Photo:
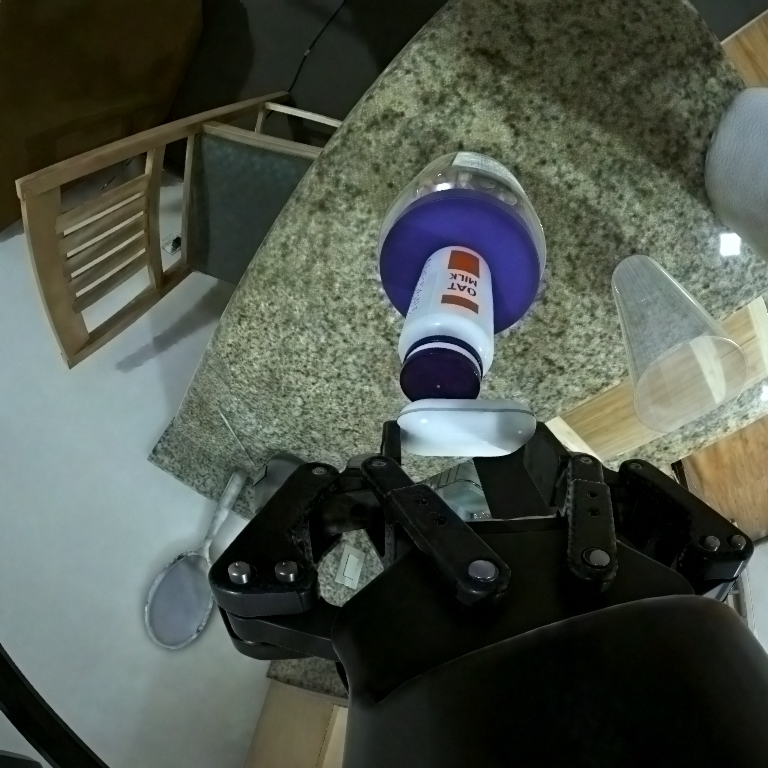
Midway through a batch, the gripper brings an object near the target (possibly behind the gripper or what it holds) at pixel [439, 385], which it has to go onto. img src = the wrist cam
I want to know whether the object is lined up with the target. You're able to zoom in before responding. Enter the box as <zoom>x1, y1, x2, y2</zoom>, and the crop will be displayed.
<zoom>350, 290, 590, 530</zoom>
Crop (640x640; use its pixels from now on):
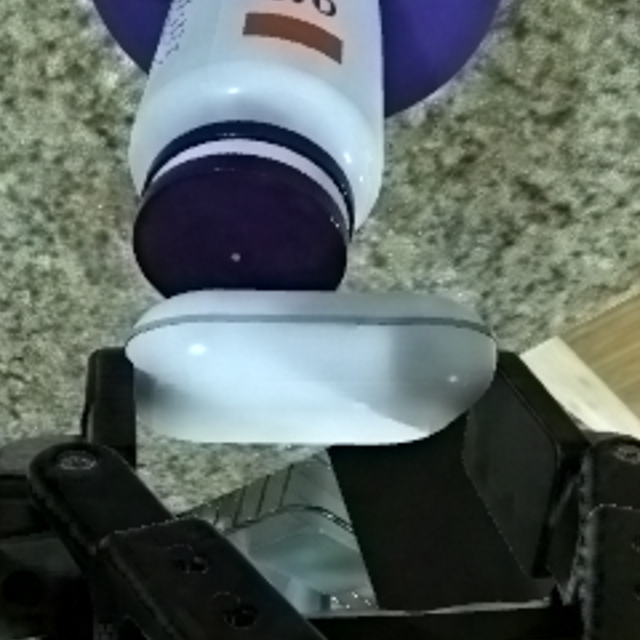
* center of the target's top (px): (238, 254)
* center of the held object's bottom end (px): (304, 319)
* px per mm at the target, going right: 5.6
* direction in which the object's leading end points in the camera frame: [0.04, -0.93, 0.37]
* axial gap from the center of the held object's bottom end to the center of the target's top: 13.4 mm
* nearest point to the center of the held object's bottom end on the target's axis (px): (228, 310)
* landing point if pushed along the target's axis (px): (310, 263)
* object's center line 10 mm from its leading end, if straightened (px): (299, 366)
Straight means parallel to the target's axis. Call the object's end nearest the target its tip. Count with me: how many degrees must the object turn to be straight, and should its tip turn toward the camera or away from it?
23.6 degrees, away from the camera.
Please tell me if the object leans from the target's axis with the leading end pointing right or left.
left
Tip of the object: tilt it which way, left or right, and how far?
8.3° to the right
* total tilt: 24.9°
